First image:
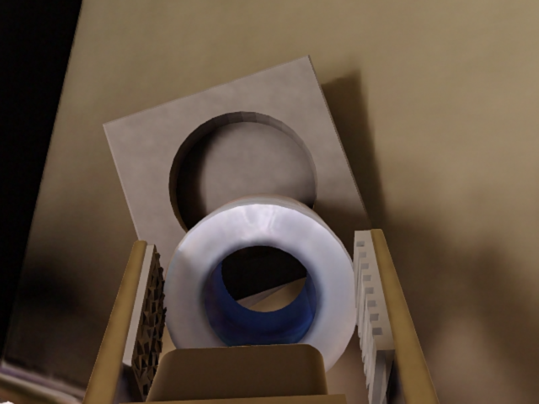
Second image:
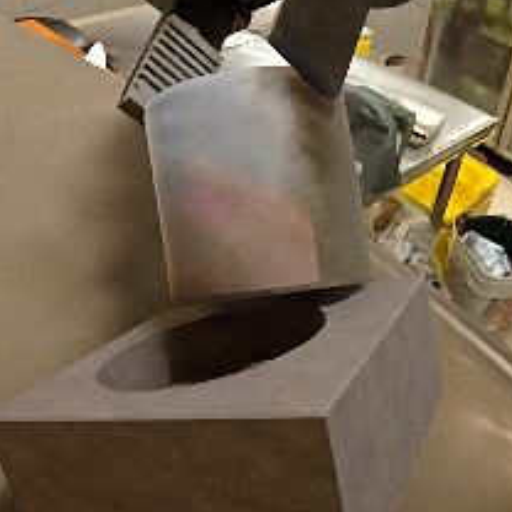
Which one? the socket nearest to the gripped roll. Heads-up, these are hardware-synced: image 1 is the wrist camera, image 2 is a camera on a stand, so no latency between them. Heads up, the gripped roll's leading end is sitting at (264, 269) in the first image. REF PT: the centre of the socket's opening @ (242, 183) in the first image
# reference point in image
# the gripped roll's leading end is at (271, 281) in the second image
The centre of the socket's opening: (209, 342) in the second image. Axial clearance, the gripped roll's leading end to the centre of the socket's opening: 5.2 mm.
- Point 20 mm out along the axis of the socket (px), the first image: (239, 175)
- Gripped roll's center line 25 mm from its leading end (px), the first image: (262, 282)
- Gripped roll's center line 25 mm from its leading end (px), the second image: (258, 193)
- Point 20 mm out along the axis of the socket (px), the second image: (186, 262)
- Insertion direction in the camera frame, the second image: [0.29, 0.92, 0.28]
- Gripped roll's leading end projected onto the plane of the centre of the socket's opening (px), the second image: (275, 299)
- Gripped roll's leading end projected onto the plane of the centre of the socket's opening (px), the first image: (264, 269)
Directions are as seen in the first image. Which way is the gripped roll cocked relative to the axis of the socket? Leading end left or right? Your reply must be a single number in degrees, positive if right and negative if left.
-1
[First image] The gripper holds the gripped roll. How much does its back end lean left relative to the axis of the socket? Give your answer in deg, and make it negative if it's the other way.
-1
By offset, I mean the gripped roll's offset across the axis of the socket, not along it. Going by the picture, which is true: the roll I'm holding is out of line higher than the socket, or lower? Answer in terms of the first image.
lower
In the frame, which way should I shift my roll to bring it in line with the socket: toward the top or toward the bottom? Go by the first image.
top
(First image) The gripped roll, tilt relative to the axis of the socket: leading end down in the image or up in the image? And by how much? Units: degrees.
10° up
